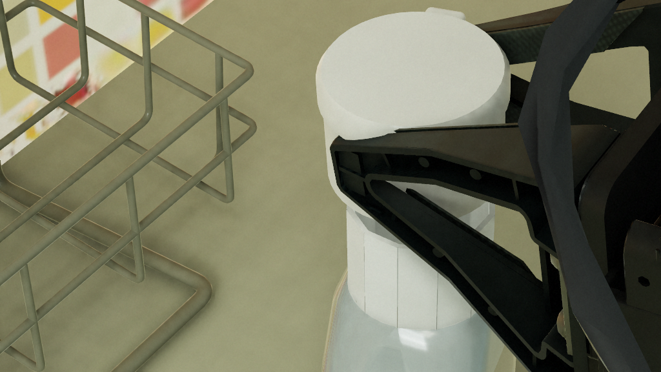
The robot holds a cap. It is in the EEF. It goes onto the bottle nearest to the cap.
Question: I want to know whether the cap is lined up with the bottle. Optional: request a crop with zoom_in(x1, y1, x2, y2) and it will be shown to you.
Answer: zoom_in(320, 10, 600, 290)
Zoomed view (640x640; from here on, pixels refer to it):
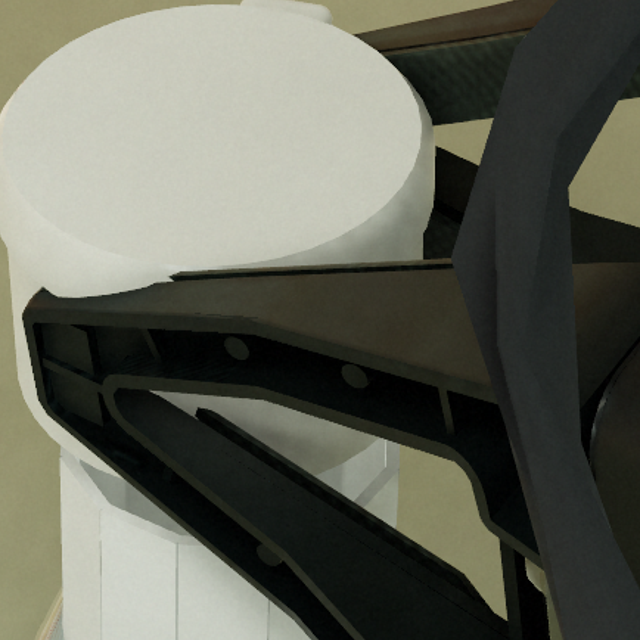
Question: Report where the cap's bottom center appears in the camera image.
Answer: [218, 360]
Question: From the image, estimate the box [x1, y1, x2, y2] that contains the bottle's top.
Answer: [61, 327, 401, 547]
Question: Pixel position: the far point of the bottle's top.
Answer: [231, 325]
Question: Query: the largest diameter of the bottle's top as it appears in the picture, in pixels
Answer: 340
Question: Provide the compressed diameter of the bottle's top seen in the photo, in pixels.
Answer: 220
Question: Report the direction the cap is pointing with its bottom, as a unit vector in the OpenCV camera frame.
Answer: [0.06, 0.74, 0.67]
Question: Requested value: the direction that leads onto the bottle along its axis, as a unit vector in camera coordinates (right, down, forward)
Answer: [0.02, 0.77, 0.64]
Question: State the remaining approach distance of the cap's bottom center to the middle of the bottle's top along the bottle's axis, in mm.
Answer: 8.0 mm
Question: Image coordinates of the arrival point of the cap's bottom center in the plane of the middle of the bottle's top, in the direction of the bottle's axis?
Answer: [218, 418]
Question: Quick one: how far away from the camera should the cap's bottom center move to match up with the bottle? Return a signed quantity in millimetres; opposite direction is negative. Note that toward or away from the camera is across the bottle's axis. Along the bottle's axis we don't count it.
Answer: -2.4
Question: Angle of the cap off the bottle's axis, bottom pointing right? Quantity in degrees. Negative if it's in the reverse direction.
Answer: +2
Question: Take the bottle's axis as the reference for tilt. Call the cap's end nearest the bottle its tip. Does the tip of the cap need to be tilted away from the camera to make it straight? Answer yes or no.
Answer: no
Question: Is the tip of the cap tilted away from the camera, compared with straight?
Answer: Yes
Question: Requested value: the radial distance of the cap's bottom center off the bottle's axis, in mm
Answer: 2.7
